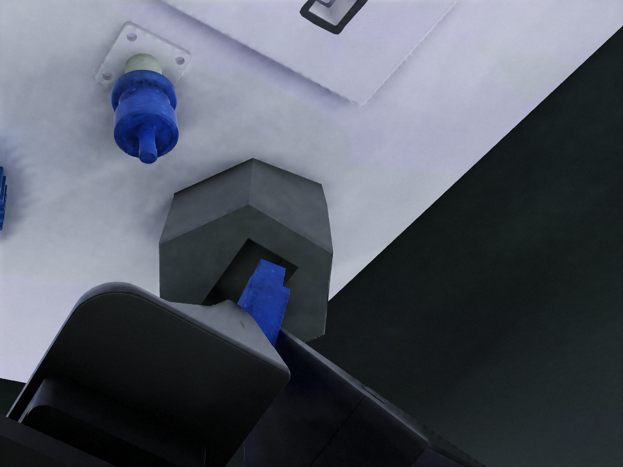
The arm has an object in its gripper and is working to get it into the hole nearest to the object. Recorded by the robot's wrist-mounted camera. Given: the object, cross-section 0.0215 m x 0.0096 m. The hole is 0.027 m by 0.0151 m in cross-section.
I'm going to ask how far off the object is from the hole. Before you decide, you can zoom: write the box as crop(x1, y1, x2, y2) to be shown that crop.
crop(160, 170, 360, 370)
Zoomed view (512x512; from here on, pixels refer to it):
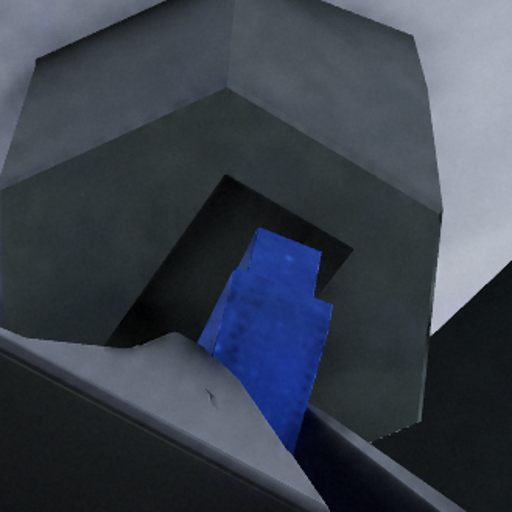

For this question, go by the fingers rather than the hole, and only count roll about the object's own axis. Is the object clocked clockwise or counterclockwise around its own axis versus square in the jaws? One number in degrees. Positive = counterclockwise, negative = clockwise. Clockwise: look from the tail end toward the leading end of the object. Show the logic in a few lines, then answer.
Across its leading end, its midline runs from (222, 296) to (284, 320)
Square in the fingers, that would run from (224, 292) to (282, 324)
So it's rolled about 10° counterclockwise
=> 10

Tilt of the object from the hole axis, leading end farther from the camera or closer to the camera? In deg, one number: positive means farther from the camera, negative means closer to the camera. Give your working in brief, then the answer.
If it were straight, the object would be seen about 31° from end-on
It's seen about 39° from end-on
Its tail end leans 39 - 31 = 8° farther from the camera, so its leading end points closer to the camera
=> -8

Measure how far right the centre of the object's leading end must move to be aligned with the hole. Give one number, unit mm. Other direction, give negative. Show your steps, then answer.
Leading end at (253, 308), hole at (216, 310)
Gap along the axis ≈ 5.9 mm
Pushed straight in, it lands at (255, 277)
Its miss has a component of 36.3 px right
Scale that way ≈ 10.02 px/mm
Offset = 36.3 / 10.02 = 3.6 mm
=> -3.6

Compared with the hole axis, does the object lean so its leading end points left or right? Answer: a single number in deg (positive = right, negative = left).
5

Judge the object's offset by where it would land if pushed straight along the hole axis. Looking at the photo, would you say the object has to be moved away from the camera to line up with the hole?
Yes

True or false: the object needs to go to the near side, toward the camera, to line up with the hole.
False

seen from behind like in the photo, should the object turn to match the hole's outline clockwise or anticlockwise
clockwise

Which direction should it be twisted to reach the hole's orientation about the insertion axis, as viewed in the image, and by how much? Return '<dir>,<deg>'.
clockwise,10

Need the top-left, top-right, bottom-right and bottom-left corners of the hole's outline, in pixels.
(225, 173), (354, 248), (208, 438), (83, 371)

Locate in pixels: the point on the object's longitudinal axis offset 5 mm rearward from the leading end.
(247, 341)

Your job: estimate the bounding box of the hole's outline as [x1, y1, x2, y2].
[83, 173, 354, 438]

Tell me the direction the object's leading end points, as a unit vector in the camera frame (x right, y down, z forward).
[0.07, -0.56, 0.82]

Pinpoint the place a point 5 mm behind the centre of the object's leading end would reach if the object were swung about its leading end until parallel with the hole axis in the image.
(252, 336)
